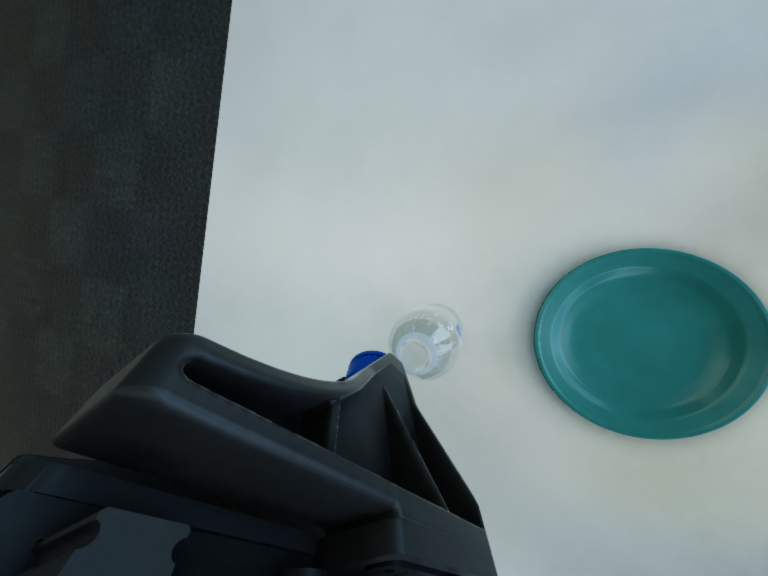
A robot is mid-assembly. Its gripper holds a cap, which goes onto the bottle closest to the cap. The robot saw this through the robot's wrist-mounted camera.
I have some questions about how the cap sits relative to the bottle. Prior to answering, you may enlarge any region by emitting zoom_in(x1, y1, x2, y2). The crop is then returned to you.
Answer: zoom_in(340, 290, 480, 430)
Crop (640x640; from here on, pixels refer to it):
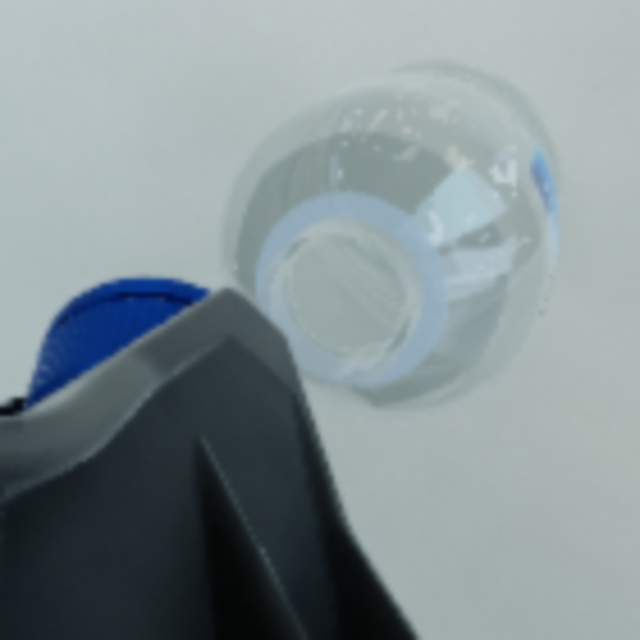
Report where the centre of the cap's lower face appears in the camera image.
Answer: (159, 372)
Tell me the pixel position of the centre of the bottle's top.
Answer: (332, 310)
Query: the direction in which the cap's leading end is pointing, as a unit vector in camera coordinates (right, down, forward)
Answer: [0.11, -0.43, 0.90]
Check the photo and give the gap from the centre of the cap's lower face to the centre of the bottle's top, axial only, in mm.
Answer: 42 mm
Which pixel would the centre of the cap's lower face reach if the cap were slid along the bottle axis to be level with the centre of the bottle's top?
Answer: (253, 286)
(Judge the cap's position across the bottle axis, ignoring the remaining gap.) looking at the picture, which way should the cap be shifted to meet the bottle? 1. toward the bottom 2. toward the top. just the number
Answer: 1
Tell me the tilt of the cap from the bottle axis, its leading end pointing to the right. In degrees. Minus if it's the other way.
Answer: -10.4
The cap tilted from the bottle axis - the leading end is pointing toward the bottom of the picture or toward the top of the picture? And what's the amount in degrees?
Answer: up, 24.3°
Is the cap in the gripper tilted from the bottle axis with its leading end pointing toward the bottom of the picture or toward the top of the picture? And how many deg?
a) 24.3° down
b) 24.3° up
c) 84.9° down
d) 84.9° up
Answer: b
